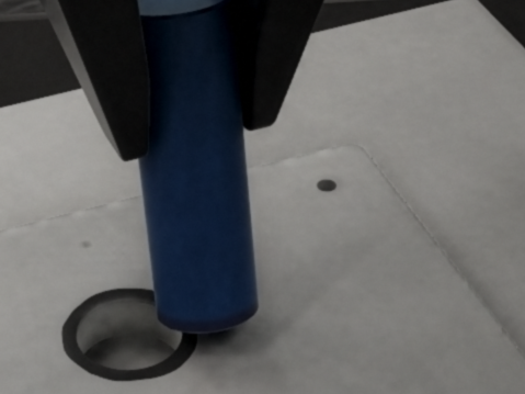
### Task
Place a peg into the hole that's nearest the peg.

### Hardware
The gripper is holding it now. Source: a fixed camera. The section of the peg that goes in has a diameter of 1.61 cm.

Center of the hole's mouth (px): (128, 333)
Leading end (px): (207, 312)
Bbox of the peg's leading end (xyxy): [157, 290, 259, 335]
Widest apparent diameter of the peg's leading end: 102 px
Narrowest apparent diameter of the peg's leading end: 43 px
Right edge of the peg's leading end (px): (259, 307)
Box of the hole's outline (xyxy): [76, 297, 181, 369]
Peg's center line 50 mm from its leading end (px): (175, 0)
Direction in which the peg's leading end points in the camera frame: [0.16, 0.88, 0.46]
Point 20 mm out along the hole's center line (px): (125, 237)
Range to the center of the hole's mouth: 26.5 cm
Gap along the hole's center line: 4.7 mm
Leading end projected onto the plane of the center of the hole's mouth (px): (207, 334)
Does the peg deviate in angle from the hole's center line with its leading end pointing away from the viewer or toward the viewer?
Toward
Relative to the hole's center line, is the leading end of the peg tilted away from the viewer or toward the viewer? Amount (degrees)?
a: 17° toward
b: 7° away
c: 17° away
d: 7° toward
a
